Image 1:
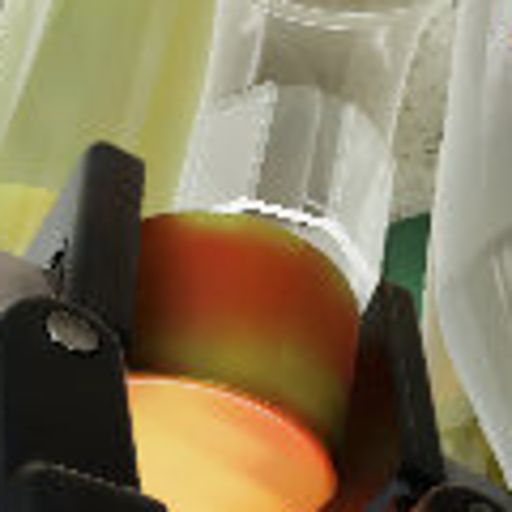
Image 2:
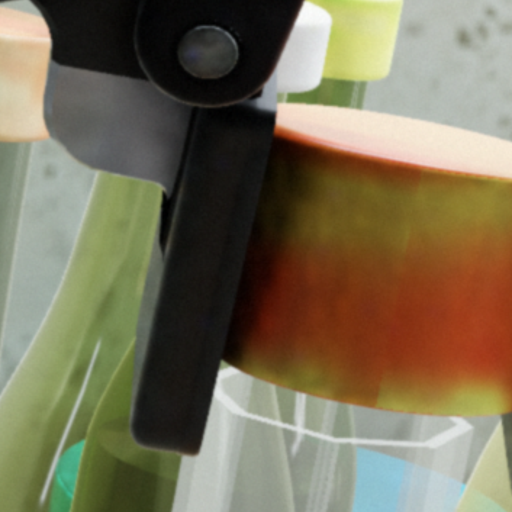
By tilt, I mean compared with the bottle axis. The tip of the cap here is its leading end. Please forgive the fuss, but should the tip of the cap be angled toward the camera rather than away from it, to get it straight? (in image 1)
No

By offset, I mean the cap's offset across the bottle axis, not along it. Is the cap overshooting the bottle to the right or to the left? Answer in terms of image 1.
left

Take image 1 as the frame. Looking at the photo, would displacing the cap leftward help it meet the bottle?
No

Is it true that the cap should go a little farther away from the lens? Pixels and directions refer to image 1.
No

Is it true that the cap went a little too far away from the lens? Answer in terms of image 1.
Yes

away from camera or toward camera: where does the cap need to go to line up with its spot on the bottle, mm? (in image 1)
toward camera, 2 mm
